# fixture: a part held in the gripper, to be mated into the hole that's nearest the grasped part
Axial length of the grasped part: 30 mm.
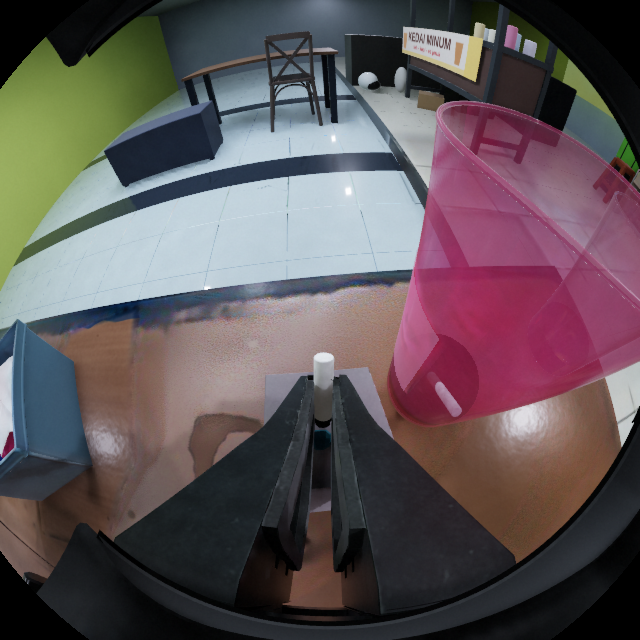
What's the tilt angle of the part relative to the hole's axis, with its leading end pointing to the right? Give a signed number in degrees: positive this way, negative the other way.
1
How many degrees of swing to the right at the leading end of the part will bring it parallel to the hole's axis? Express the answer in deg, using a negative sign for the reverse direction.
-1
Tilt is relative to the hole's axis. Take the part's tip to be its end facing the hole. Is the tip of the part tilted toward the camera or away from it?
toward
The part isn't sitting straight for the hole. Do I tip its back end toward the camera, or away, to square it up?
Toward
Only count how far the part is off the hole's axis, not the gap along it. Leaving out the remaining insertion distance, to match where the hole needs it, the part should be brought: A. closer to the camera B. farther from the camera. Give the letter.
A
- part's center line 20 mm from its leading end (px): (323, 382)
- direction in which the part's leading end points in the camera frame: [0.00, 0.94, 0.35]
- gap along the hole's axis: 0.70 cm
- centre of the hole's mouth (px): (320, 439)
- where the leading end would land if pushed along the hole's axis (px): (322, 435)
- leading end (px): (322, 426)
